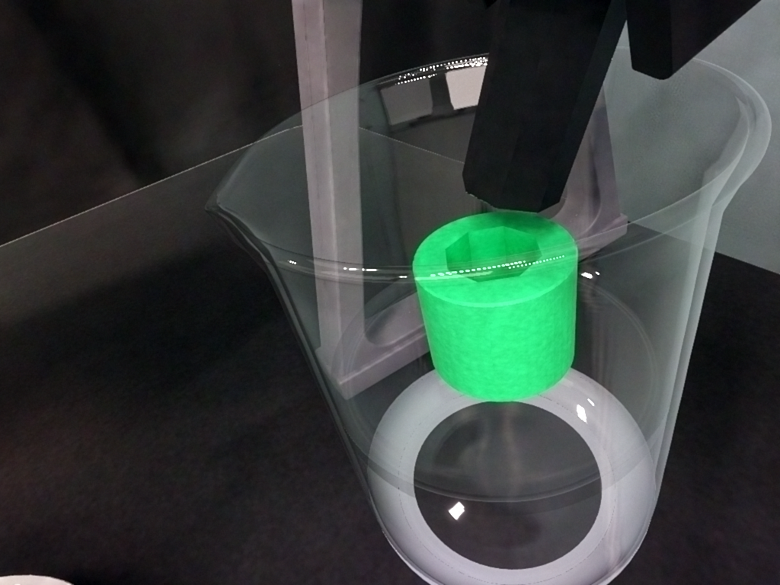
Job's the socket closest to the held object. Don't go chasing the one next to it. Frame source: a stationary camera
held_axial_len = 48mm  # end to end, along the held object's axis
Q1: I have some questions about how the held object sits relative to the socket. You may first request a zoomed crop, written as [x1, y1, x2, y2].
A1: [300, 0, 750, 450]
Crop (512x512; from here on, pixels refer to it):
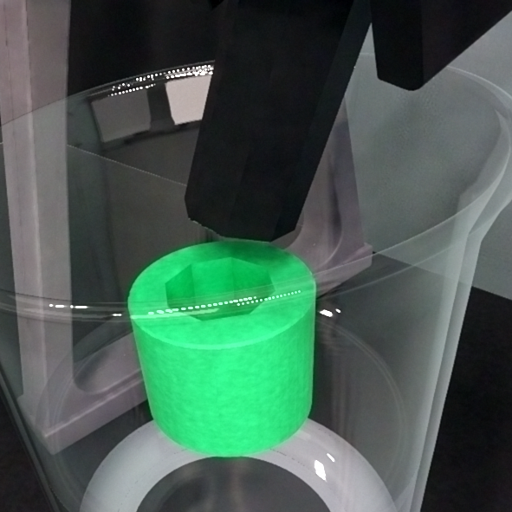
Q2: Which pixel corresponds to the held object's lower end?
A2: (237, 215)
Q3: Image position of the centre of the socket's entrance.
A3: (217, 286)
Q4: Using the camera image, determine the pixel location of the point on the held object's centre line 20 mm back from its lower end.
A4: (269, 107)
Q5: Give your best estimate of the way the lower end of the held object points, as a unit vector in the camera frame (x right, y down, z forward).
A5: [-0.12, 0.78, 0.62]
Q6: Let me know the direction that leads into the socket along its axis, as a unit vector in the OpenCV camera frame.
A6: [0.20, 0.78, 0.60]
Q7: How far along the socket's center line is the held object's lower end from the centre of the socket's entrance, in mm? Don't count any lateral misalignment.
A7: 12.8 mm
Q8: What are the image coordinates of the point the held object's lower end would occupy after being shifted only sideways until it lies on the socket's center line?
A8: (212, 230)
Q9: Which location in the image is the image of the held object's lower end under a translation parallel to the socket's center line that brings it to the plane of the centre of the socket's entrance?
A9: (240, 271)
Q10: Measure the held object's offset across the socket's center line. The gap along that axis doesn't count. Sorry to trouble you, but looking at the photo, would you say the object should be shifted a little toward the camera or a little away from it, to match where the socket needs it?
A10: toward
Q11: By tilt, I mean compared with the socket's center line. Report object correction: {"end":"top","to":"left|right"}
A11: {"end":"top","to":"left"}
